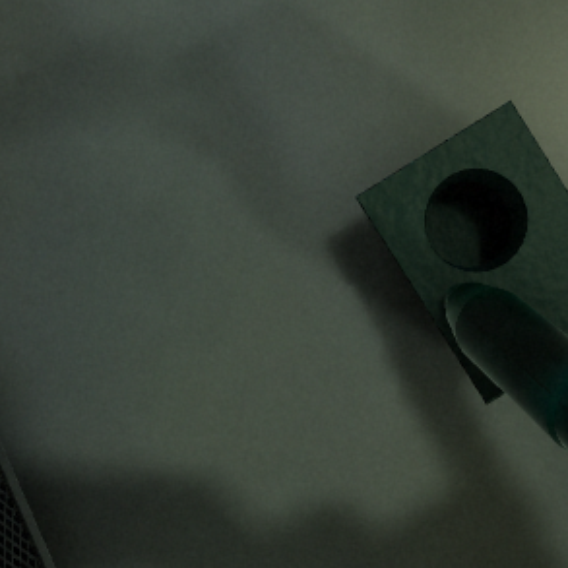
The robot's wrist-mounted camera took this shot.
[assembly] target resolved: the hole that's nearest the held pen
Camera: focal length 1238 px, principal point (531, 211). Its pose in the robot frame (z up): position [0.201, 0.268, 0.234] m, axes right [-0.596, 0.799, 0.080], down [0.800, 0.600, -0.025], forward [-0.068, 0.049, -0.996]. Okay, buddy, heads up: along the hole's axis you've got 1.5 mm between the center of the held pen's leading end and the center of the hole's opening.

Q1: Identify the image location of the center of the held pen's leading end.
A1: (455, 294)
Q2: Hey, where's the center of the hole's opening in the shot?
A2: (476, 220)
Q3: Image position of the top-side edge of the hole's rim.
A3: (476, 168)
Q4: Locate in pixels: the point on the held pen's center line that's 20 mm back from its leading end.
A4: (511, 342)
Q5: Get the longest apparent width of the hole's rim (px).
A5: 104
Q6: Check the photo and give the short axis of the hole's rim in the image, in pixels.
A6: 103
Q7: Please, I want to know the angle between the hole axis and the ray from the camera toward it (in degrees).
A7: 2
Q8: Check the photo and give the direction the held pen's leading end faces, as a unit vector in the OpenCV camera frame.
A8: [-0.40, -0.24, 0.89]
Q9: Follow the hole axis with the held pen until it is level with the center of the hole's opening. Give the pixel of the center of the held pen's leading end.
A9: (455, 293)
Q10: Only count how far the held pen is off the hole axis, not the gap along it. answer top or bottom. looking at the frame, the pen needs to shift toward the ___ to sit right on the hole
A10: top
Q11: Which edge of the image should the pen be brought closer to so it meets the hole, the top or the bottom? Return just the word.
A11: top
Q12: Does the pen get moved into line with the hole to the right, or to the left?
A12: right
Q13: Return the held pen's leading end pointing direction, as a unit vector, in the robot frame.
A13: [-0.01, -0.41, -0.91]
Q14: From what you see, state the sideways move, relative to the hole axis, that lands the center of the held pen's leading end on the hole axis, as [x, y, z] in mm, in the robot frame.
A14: [-9.9, -3.8, 0.0]
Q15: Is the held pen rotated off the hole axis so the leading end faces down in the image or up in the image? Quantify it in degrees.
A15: 15° up
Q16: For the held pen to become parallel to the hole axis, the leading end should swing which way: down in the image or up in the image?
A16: down
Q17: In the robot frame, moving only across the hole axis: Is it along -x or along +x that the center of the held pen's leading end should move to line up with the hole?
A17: -x
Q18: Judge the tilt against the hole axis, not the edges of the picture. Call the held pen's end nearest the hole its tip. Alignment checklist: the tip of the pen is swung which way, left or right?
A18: left
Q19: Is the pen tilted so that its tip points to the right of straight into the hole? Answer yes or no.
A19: no
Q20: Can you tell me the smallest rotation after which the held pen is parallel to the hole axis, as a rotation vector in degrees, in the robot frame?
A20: [24, -1, 0]
